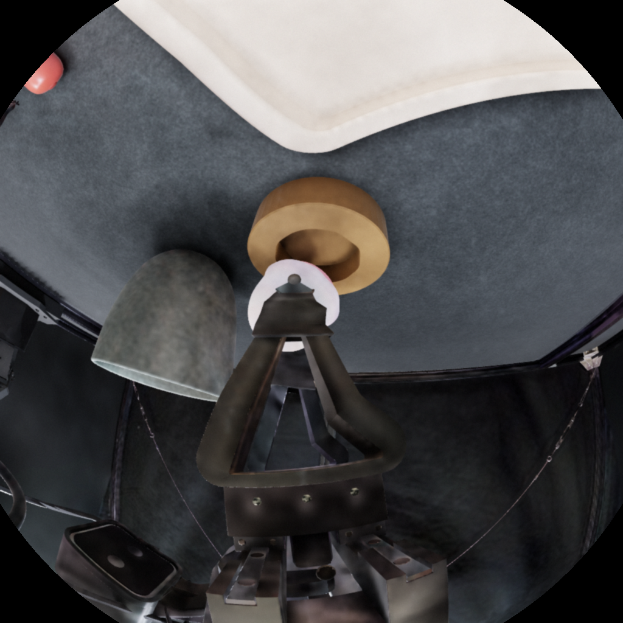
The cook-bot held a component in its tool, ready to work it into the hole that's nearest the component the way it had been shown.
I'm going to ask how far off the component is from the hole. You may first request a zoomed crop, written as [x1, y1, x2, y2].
[250, 200, 410, 360]
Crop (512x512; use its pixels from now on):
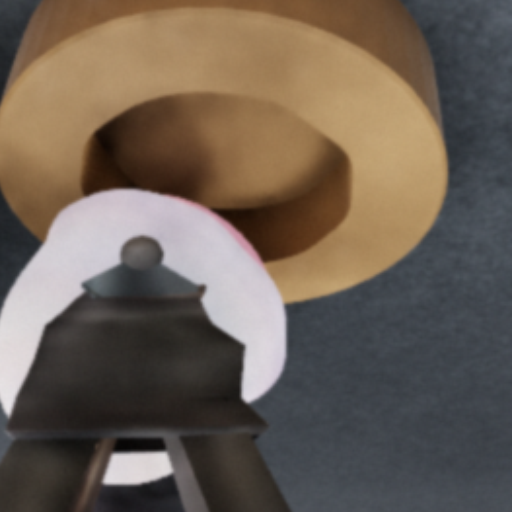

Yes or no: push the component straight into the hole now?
No. Swing the component's rear end 23° right and 8° farther from the camera, pivoting on its leading end. Shift the component 3.2 mm right and 11.9 mm closer to the camera. Then push it straight in.

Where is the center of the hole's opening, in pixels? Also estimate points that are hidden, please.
(216, 190)

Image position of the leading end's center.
(190, 264)

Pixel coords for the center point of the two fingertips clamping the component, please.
(134, 369)

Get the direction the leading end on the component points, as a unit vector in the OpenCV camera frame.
[0.47, -0.71, 0.53]

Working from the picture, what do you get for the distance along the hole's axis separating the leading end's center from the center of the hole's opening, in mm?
8.1 mm

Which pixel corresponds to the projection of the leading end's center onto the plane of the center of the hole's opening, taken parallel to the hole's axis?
(194, 228)

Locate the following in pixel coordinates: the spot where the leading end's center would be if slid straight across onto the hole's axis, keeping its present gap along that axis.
(213, 227)
